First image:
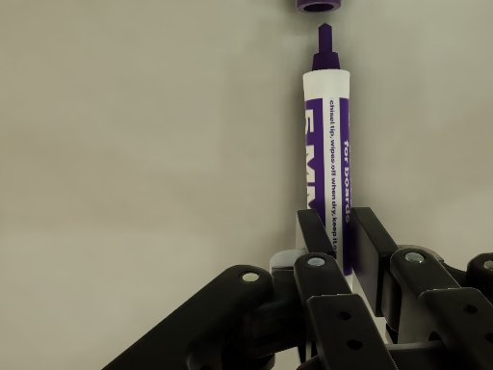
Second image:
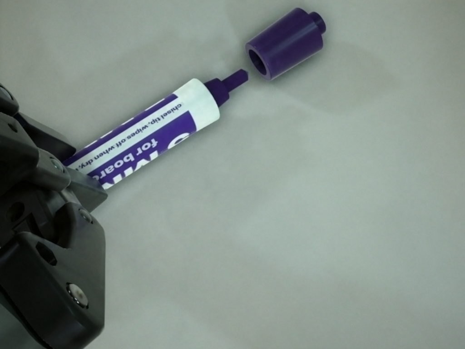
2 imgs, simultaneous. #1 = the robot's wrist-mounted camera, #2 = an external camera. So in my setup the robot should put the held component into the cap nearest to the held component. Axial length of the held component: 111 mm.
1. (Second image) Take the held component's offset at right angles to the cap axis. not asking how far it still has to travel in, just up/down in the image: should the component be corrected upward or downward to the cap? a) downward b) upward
b

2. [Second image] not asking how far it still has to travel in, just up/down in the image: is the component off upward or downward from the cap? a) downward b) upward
a

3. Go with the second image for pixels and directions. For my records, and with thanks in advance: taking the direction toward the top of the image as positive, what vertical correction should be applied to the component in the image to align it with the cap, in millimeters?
+1.1 mm

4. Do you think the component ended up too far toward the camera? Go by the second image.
Yes

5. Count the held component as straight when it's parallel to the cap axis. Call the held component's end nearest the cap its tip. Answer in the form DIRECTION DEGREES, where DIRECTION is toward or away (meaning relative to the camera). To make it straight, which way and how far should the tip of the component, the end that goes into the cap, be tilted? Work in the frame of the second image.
toward 4

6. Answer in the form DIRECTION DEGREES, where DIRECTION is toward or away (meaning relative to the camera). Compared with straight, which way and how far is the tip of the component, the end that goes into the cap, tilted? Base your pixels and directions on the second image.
away 4

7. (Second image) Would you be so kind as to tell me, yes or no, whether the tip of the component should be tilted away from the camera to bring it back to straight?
No
